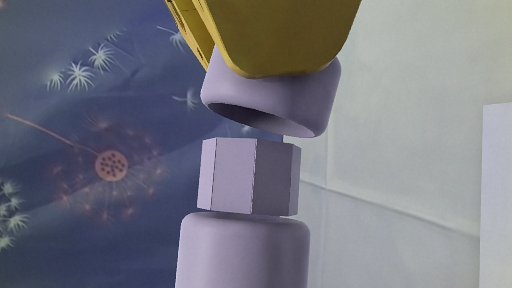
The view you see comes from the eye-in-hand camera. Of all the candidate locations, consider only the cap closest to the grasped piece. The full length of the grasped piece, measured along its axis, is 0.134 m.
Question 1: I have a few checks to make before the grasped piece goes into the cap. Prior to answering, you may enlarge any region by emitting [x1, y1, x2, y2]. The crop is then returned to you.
[120, 38, 370, 288]
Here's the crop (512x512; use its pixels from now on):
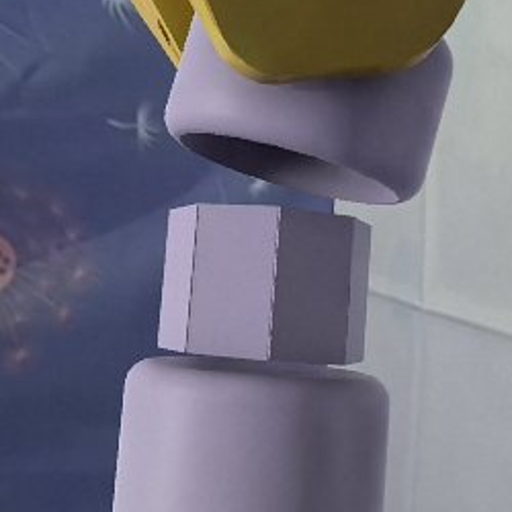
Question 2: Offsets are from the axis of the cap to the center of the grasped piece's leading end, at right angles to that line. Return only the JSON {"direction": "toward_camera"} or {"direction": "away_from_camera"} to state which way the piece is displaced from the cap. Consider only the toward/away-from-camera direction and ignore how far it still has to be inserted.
{"direction": "away_from_camera"}
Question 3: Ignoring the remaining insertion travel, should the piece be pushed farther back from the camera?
No.
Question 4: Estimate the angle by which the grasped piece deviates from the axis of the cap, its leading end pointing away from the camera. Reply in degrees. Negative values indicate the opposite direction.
1
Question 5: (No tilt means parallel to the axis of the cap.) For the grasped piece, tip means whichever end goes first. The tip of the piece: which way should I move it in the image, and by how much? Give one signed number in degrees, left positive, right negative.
-11°
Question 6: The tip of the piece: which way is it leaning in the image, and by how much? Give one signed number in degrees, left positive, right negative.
11°
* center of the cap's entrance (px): (288, 170)
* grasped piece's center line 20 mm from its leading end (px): (252, 463)
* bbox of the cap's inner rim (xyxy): [178, 132, 399, 203]
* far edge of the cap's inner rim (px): (283, 185)
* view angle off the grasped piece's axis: 84°
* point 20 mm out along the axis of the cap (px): (220, 412)
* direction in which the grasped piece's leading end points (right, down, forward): [0.08, -0.99, 0.11]
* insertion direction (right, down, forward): [0.27, -0.96, 0.10]
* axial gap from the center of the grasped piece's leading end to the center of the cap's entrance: 3.9 mm
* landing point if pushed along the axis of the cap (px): (283, 173)
